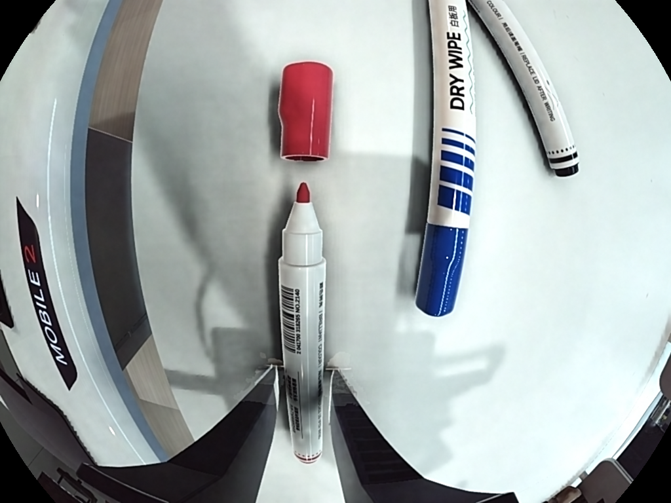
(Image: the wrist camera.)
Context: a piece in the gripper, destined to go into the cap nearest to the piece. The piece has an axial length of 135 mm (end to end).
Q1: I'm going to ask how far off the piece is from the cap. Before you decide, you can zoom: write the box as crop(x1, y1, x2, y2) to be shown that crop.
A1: crop(250, 110, 440, 300)
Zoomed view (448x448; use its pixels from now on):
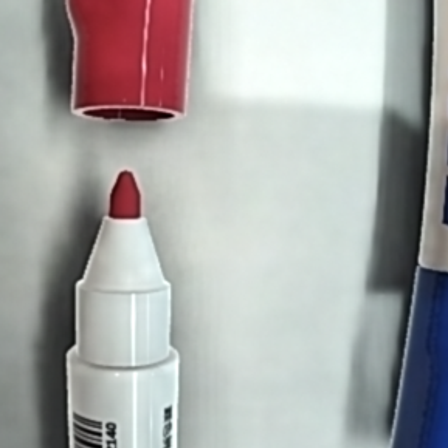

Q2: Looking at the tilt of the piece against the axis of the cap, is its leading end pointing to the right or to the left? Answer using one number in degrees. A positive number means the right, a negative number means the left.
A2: -0.7

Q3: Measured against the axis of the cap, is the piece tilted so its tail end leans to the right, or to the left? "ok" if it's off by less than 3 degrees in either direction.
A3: ok

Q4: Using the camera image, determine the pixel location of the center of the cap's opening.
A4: (128, 114)

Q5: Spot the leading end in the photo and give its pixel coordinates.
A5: (126, 170)

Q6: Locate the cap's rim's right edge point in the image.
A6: (175, 116)

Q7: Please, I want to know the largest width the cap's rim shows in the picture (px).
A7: 93 px

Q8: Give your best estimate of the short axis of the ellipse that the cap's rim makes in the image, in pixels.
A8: 12 px

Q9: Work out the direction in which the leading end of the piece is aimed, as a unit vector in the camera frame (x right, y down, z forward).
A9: [0.04, -0.96, -0.27]

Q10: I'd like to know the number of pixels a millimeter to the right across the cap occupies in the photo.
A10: 7.6

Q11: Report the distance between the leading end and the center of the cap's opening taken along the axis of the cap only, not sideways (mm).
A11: 8 mm

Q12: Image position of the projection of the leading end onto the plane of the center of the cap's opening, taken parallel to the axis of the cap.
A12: (129, 109)

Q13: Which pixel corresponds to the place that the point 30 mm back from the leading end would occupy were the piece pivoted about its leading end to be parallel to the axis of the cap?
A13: (119, 401)
